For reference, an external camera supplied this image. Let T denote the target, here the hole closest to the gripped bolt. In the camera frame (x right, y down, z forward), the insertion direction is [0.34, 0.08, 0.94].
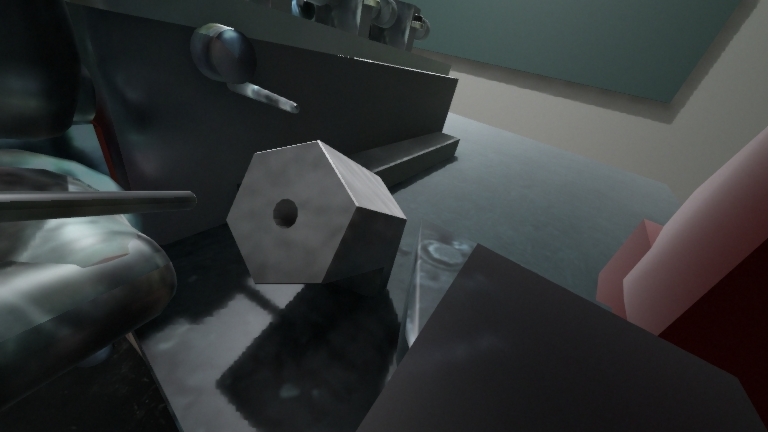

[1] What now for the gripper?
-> Swing the gripped bolt's rear end 9° up in the image and 4° away from the camera, pivoting on its leading end. Move the gripped bolt 11.2 mm toward the camera. Then slide it straight in.
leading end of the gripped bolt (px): (191, 200)
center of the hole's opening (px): (285, 213)
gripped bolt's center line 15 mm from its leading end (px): (111, 203)
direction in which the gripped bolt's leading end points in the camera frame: [0.28, -0.09, 0.95]
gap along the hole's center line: 19.0 mm
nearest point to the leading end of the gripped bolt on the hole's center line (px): (226, 205)
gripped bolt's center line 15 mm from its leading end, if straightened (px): (108, 189)
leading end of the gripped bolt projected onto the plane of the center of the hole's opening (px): (255, 208)
